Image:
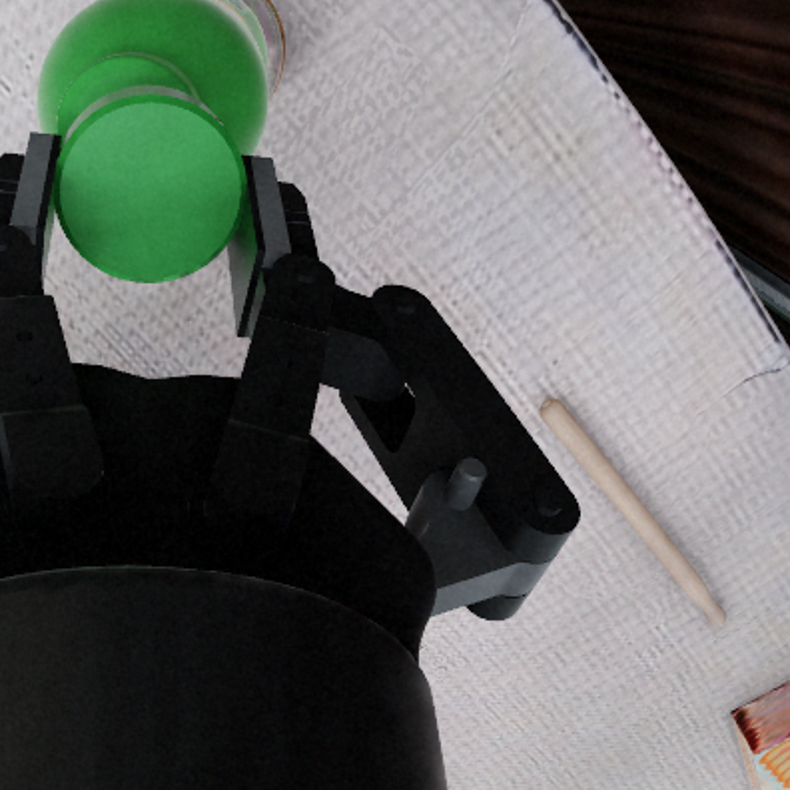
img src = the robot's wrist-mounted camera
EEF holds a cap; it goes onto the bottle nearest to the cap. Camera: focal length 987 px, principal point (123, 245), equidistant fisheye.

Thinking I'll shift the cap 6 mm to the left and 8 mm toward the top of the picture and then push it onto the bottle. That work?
No. Tilt the cap's tail end 9.0° to the left, pivoting on its leading end. Then make that move, and slide it straight on.
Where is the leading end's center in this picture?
(147, 174)
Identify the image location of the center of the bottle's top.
(126, 129)
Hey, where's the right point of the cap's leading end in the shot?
(237, 174)
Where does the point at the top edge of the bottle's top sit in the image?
(126, 57)
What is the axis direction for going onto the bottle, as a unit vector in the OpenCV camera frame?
[0.14, -0.27, 0.95]
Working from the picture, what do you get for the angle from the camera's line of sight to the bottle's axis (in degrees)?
12.1
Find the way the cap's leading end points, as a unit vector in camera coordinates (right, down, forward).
[-0.02, -0.28, 0.96]
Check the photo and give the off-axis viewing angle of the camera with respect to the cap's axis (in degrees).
12.3
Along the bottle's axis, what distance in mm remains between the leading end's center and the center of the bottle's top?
Can't tell exactly when looking along the axis: about 0 to 22 mm. A side view would help.
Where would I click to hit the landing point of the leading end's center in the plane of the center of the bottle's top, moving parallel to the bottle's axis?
(152, 165)
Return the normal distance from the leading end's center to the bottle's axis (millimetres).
10
